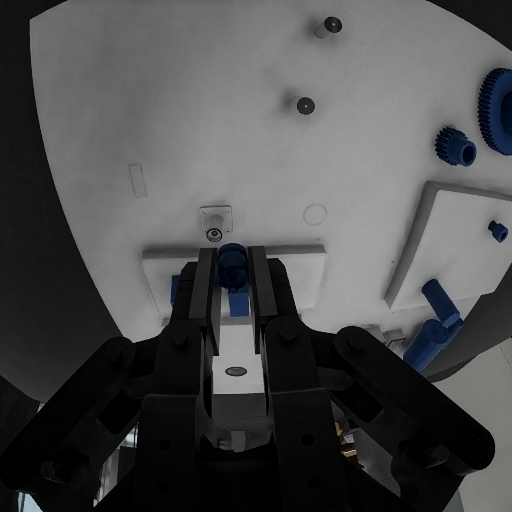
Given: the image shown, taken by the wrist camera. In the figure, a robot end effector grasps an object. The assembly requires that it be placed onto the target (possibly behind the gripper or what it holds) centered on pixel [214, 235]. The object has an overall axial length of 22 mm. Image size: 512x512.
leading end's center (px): [232, 255]
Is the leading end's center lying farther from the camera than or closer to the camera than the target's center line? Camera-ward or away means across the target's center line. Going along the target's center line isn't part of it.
closer
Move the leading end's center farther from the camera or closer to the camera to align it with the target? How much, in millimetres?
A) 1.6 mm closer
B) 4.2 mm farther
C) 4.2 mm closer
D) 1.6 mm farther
B
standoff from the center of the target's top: 21.4 mm
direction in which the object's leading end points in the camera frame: [-0.07, -0.60, 0.80]
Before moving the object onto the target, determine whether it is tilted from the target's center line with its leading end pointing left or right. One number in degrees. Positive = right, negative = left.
-0.8
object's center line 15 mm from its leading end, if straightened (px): [232, 278]
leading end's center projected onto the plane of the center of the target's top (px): [233, 230]
